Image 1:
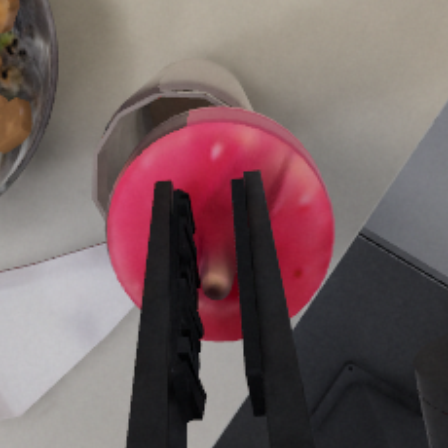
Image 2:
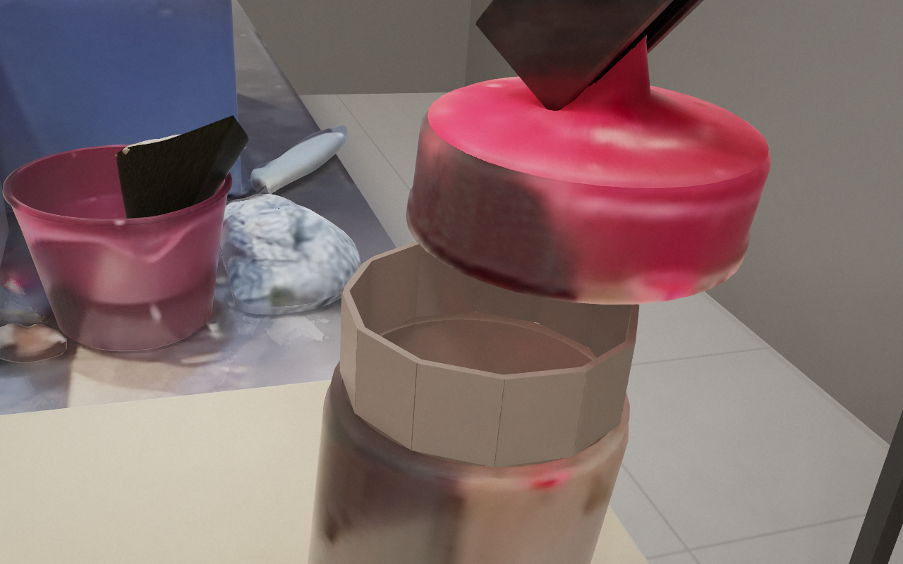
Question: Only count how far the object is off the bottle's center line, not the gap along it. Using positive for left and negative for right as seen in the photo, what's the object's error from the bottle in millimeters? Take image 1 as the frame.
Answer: -12.6 mm
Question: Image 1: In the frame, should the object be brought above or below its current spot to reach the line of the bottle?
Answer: Above
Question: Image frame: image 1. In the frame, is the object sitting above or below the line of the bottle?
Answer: Below
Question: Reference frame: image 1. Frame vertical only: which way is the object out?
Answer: Toward the bottom
